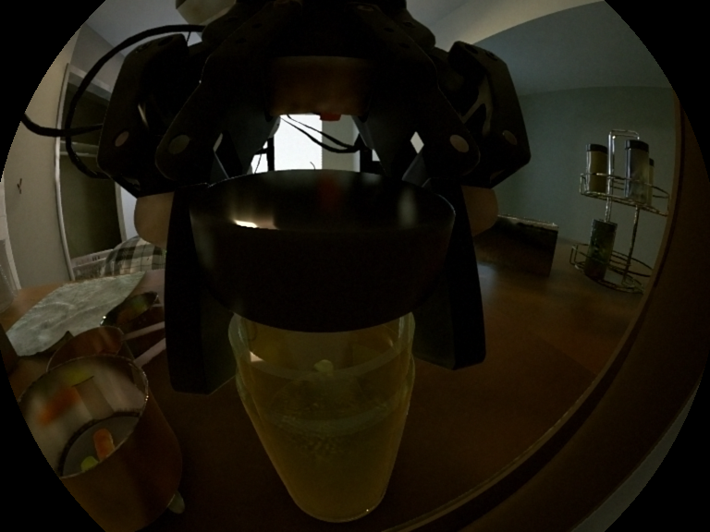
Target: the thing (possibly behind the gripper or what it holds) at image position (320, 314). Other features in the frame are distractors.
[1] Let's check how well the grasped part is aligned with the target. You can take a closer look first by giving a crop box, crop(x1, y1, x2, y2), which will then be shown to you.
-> crop(230, 100, 570, 440)
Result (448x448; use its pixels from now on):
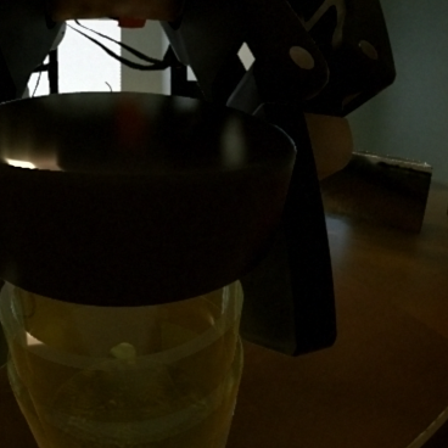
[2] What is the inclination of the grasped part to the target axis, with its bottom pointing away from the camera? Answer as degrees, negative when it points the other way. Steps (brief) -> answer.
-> If it were straight, the grasped part would be seen about 75° from end-on
It's seen about 64° from end-on
Its back end leans 75 - 64 = 11° towards the camera, so its bottom points away from the camera
So: 11
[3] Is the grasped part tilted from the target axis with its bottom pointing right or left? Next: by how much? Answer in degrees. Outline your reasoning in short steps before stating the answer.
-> Bottom at (119, 197)
10 mm back along its center line: (121, 128)
If it were straight, that would be at (117, 126)
The difference has a component of 4.0 px right
At about 7.5 px/mm, that's 4.0 / 7.5 = 0.5 mm
Its back end leans asin(0.5 / 10) = 3° that way, so its bottom points left
So: Left, 3 degrees
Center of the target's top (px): (119, 283)
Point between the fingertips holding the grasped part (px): (134, 378)
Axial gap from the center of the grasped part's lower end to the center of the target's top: 14.0 mm
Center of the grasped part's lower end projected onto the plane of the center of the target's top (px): (123, 282)
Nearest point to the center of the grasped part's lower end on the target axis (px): (114, 197)
